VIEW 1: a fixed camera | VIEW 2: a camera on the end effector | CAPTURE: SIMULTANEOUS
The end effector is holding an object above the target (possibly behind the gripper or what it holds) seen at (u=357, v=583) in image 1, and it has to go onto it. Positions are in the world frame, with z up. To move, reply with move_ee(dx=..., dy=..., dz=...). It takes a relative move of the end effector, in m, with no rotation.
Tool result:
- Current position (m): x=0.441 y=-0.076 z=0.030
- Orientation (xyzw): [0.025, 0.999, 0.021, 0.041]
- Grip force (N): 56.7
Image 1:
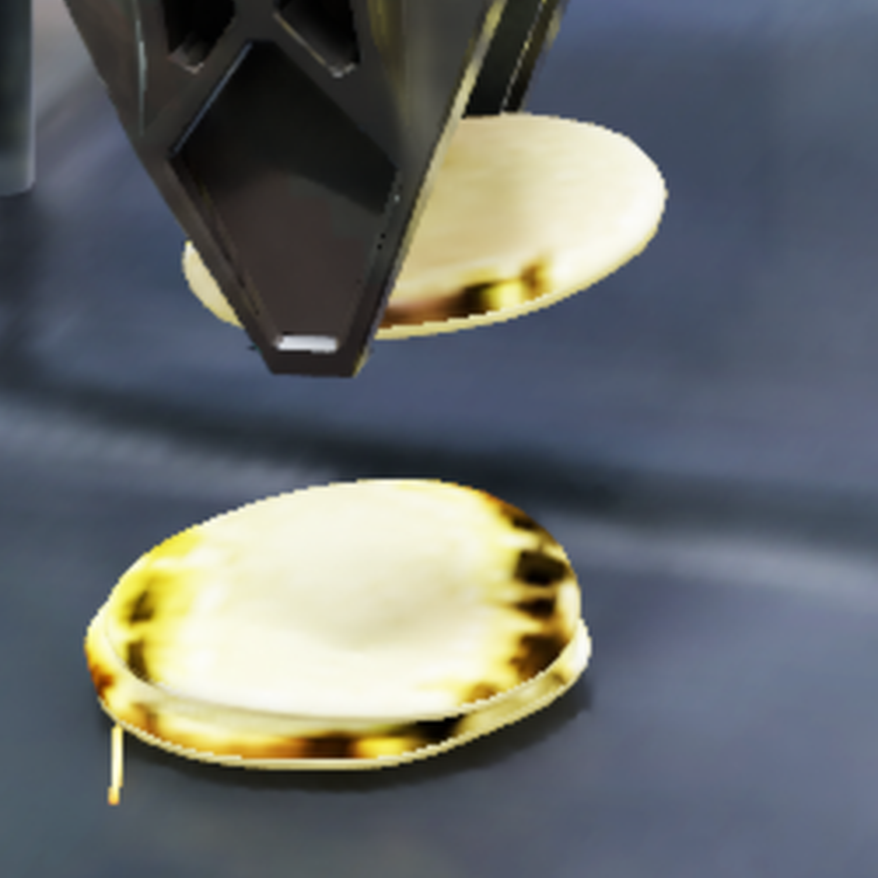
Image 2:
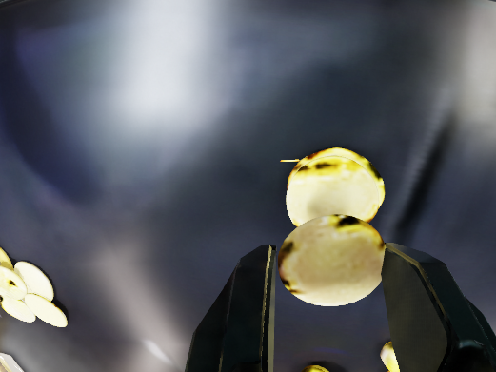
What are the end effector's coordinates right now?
x=0.441 y=-0.076 z=0.030
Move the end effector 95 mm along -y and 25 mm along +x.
move_ee(dx=0.025, dy=-0.095, dz=0.000)
